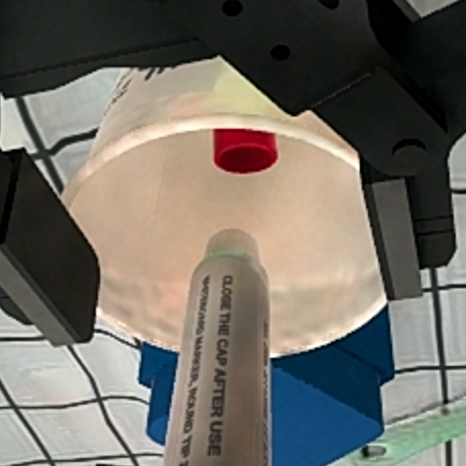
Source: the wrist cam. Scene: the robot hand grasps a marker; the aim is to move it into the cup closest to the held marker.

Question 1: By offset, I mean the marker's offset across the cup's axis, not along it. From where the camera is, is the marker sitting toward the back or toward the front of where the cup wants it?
front

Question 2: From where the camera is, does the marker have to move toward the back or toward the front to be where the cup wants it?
back

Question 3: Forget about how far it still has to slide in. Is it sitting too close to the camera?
Yes

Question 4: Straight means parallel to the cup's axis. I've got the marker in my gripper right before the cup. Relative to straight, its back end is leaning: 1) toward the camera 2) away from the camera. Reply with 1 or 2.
1
